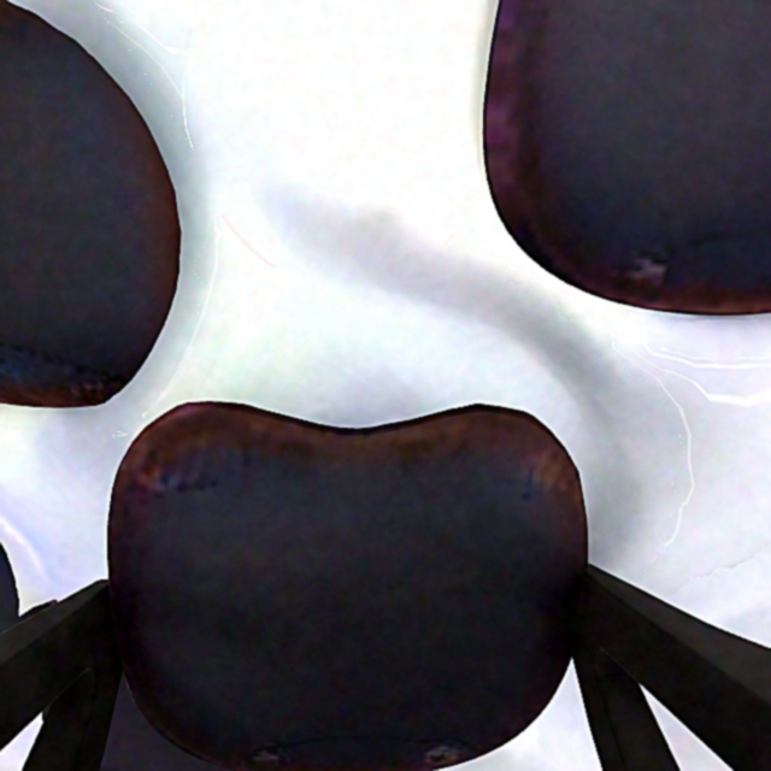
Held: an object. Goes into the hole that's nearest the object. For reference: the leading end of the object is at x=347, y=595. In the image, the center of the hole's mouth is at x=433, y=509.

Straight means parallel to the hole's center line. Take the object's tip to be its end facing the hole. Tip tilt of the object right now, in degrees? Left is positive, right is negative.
+10°
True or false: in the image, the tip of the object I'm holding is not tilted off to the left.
False
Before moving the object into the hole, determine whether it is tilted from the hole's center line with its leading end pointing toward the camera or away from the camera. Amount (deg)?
5° away
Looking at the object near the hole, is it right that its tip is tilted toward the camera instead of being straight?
No
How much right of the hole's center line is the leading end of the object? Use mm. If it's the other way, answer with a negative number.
-12.5
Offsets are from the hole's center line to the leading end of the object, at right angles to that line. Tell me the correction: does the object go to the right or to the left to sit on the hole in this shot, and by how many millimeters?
To the right, 12.5 millimeters
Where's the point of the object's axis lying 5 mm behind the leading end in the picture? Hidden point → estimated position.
x=347, y=616
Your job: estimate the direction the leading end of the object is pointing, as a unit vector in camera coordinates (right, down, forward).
[-0.05, -0.40, 0.92]
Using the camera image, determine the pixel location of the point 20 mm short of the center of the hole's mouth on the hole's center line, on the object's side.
x=425, y=578
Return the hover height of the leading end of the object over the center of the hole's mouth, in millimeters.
26.4
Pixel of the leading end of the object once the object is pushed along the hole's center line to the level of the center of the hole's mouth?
x=371, y=502
